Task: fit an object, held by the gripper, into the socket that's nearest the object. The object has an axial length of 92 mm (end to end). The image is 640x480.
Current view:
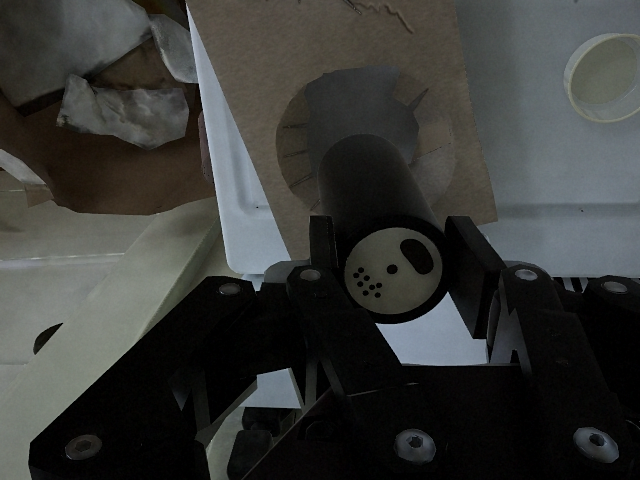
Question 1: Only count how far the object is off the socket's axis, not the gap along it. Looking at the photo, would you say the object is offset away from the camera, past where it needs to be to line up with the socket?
Yes
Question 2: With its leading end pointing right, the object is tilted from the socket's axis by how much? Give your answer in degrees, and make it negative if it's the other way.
-8
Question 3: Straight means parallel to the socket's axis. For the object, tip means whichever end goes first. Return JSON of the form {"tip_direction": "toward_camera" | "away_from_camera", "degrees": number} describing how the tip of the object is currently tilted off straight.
{"tip_direction": "away_from_camera", "degrees": 5}
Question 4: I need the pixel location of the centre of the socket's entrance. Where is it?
(364, 151)
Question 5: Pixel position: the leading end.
(361, 176)
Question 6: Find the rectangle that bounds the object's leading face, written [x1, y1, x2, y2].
[317, 132, 406, 218]
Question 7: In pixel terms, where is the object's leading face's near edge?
(366, 132)
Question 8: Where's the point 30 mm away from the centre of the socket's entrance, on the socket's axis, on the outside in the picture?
(362, 176)
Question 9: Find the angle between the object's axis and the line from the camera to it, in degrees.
19°
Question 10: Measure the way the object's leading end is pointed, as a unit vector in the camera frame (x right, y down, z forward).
[-0.03, -0.42, 0.91]
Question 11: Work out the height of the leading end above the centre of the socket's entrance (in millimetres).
13 mm
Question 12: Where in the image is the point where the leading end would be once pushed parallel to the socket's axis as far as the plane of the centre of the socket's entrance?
(363, 166)
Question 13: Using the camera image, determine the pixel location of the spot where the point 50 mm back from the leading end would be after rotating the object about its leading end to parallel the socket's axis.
(356, 228)
